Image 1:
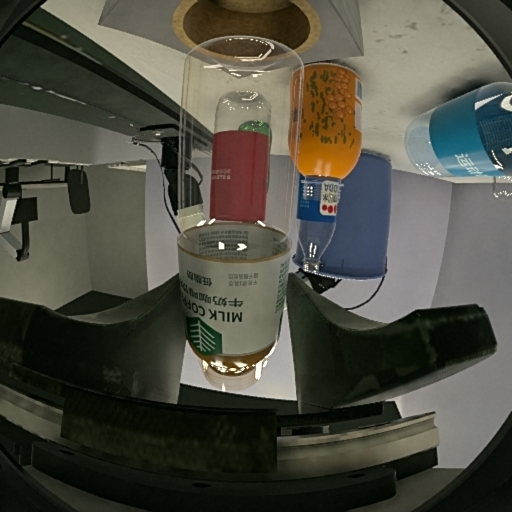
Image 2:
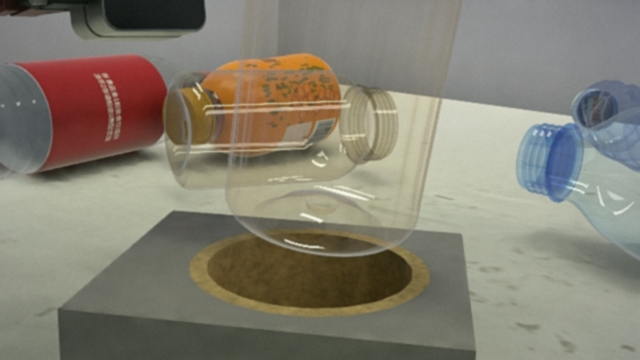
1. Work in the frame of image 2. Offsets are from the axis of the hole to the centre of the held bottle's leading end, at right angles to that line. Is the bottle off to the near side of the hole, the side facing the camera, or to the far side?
near
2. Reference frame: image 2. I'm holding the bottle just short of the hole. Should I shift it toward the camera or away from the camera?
I should shift it away from the camera.
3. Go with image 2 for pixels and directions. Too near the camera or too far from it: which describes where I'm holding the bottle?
Too near the camera.
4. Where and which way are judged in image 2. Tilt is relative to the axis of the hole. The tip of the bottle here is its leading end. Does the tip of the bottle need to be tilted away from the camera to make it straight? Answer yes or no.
no
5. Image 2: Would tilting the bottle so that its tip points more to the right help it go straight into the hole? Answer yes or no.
yes
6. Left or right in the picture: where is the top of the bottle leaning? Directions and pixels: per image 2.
Right
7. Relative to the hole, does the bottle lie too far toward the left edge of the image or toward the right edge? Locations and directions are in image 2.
It lies too far toward the right edge.
